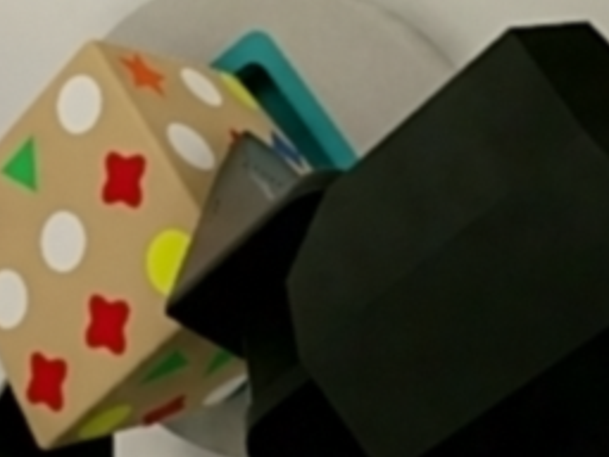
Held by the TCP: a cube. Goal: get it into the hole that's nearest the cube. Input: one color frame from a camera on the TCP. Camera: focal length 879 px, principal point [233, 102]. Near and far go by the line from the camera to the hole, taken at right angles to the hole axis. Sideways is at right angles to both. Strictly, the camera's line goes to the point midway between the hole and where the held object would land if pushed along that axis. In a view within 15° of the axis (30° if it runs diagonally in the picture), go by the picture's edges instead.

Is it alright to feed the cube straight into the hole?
No. Tilt the cube's tail end 9.9° toward the bottom of the picture and 3.3° to the near side, pivoting on its leading end. Roll it 7.7° clockwise, as seen from its tail end. Shift the cube 3.5 mm toward the top of the picture. Then guide it straight in.

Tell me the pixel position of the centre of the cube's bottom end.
[229, 237]

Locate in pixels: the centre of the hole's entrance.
[236, 219]

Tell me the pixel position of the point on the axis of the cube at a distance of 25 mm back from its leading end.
[165, 239]

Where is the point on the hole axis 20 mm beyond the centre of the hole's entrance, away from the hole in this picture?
[197, 232]

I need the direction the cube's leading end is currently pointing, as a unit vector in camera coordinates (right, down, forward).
[0.55, 0.11, 0.83]

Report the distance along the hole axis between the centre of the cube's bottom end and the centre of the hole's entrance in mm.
6.8 mm

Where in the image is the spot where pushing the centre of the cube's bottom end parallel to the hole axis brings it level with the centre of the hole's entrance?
[241, 232]

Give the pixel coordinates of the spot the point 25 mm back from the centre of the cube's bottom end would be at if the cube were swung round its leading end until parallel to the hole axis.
[176, 256]
